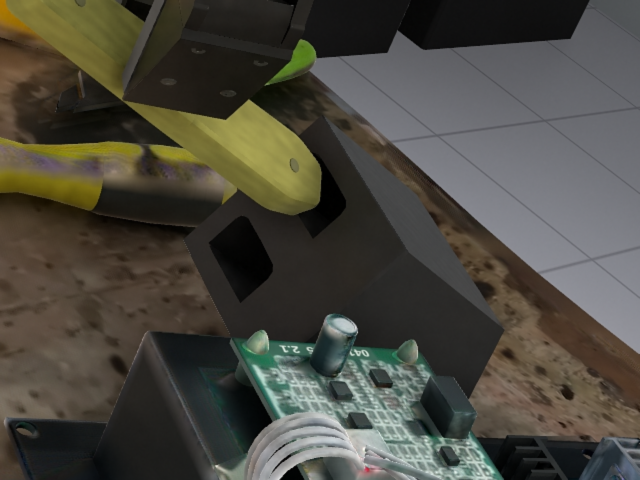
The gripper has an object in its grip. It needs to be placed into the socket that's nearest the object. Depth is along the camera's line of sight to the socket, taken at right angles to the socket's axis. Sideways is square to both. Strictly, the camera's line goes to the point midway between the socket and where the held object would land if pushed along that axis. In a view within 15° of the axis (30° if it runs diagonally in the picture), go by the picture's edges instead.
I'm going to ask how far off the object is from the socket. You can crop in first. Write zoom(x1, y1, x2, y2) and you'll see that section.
zoom(200, 100, 390, 290)
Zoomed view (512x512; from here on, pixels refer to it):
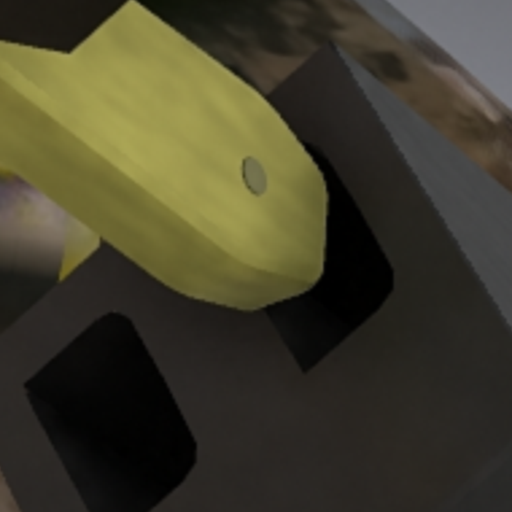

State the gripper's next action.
Turn the object 28.9 degrees counterclockwise, as seen from its back end. Then push it straight in.
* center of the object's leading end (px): x=297, y=247
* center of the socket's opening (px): x=306, y=250
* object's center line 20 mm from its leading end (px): x=171, y=153
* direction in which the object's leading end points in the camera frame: [0.60, 0.43, 0.67]
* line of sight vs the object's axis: 49.0 degrees
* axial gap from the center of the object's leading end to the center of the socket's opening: 1 mm
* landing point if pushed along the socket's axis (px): x=304, y=252
